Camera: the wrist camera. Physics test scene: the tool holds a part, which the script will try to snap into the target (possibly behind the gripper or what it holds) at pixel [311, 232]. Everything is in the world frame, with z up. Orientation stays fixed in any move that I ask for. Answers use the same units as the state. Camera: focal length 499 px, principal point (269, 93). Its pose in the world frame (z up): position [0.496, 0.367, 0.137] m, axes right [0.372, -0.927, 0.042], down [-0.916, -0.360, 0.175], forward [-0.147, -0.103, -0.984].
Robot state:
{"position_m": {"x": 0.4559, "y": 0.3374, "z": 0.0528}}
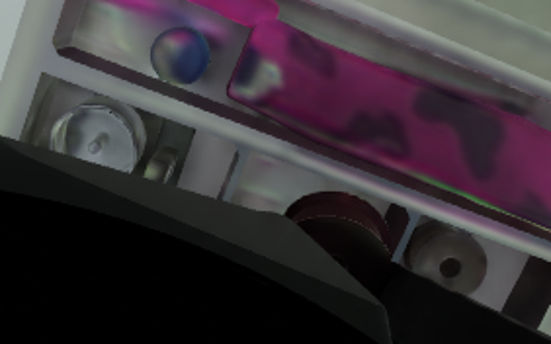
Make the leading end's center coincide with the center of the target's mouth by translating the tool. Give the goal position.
{"x": 0.4433, "y": 0.3324, "z": 0.0221}
